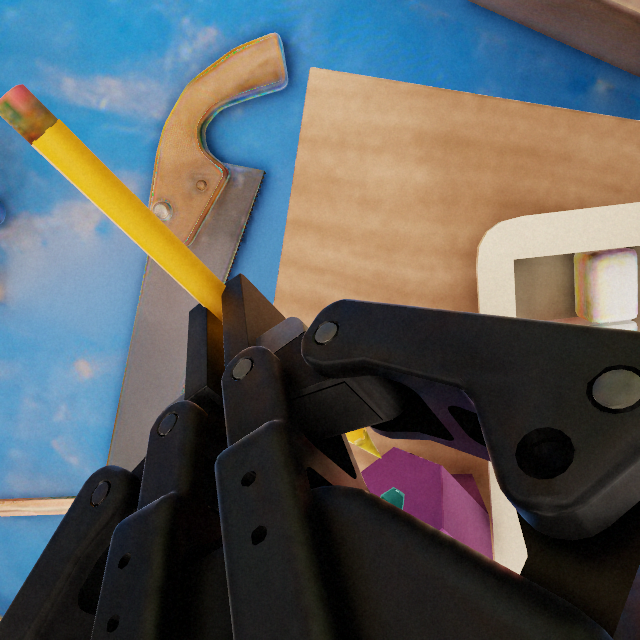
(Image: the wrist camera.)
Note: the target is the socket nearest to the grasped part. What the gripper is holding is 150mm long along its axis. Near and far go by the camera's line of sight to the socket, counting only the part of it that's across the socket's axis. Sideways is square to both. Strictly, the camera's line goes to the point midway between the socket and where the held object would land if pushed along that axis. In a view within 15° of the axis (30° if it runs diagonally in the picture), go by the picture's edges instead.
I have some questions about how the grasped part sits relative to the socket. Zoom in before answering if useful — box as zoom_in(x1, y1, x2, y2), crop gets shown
zoom_in(320, 390, 450, 520)
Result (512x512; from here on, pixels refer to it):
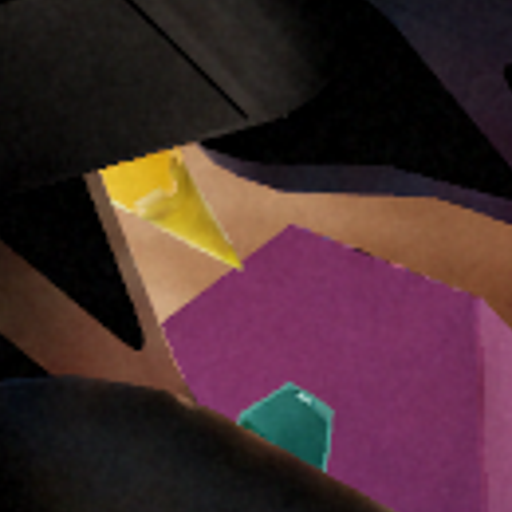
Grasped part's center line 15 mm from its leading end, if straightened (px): (156, 188)
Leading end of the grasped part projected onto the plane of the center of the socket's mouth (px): (322, 343)
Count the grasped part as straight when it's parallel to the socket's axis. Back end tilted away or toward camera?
away
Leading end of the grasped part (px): (241, 267)
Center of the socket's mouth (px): (281, 442)
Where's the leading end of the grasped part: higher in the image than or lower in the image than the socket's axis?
Higher
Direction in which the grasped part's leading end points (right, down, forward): [0.57, 0.63, 0.53]
